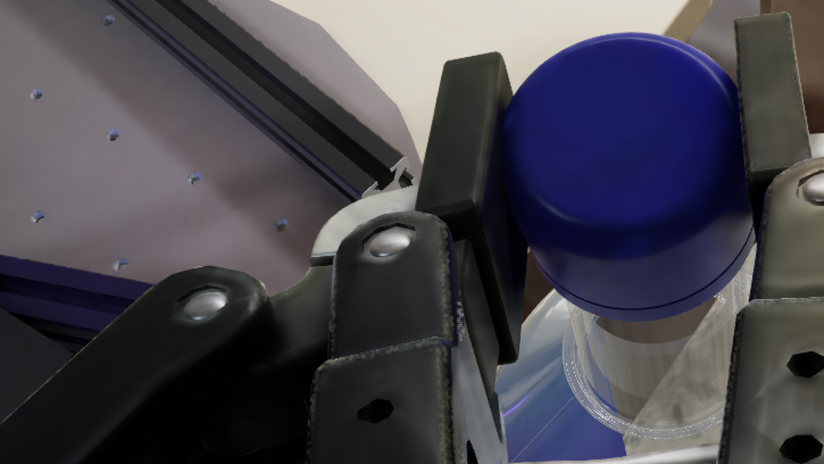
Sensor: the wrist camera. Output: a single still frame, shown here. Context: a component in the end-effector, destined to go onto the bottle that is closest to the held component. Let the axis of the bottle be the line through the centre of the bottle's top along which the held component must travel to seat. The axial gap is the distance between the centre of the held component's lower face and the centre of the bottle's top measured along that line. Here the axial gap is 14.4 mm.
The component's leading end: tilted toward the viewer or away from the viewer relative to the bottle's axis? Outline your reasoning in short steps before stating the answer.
If it were straight, the component would be seen about 33° from end-on
It's seen about 28° from end-on
Its top leans 33 - 28 = 5° toward the viewer, so its leading end points away from the viewer
Answer: Away
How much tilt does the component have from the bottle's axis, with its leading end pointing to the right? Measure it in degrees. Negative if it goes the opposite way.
3
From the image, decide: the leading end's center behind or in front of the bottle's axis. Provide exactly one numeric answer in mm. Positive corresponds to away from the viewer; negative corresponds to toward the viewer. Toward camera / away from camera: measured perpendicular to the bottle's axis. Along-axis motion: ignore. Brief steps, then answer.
Leading end at (642, 215), bottle at (653, 273)
Gap along the axis ≈ 14.4 mm
Pushed straight on, it lands at (651, 272)
Its miss has a component of 1.7 px away from the viewer
Scale that way ≈ 6.28 px/mm
Offset = 1.7 / 6.28 = 0.3 mm
Answer: 0.3
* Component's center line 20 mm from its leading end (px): (620, 137)
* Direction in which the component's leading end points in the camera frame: [0.18, 0.47, 0.86]
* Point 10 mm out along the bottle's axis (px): (647, 234)
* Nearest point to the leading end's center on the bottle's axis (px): (644, 216)
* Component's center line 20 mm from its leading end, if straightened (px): (626, 123)
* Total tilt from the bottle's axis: 6°
